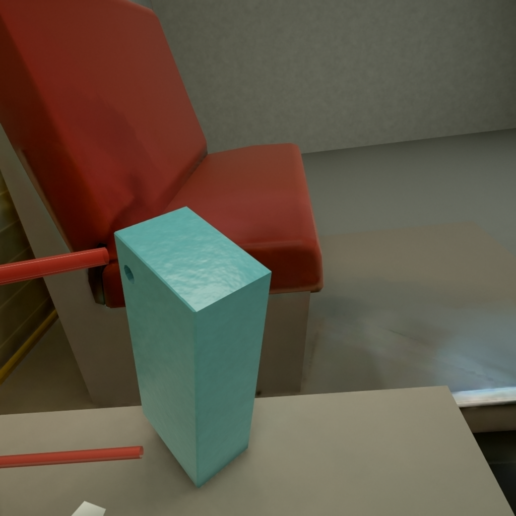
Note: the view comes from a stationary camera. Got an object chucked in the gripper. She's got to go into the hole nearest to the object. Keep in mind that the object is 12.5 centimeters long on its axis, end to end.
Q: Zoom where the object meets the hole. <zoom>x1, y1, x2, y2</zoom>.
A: <zoom>0, 140, 160, 300</zoom>
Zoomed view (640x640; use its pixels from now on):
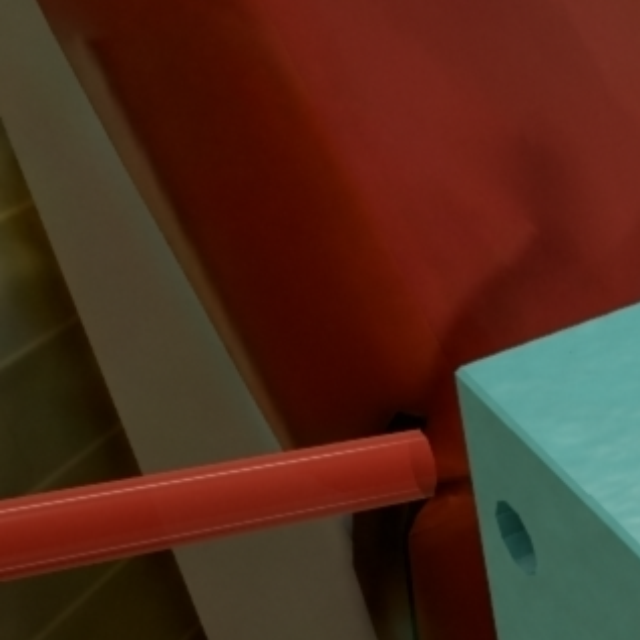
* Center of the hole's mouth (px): (516, 538)
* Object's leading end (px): (422, 463)
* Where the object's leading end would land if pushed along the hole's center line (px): (493, 436)
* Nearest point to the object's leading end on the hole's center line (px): (448, 566)
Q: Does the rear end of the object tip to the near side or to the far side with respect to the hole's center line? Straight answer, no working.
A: Near side
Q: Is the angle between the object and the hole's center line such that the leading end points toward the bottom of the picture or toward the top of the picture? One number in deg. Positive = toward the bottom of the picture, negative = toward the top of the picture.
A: 11
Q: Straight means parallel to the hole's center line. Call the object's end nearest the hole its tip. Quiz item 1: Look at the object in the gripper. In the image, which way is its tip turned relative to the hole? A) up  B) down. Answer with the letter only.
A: B
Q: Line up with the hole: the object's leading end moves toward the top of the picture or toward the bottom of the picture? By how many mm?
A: Down, 8.3 mm
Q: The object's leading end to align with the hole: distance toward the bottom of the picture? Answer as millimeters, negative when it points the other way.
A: 8.3
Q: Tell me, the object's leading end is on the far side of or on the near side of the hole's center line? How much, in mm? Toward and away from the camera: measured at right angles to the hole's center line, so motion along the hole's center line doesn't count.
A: Near side, 5.2 mm
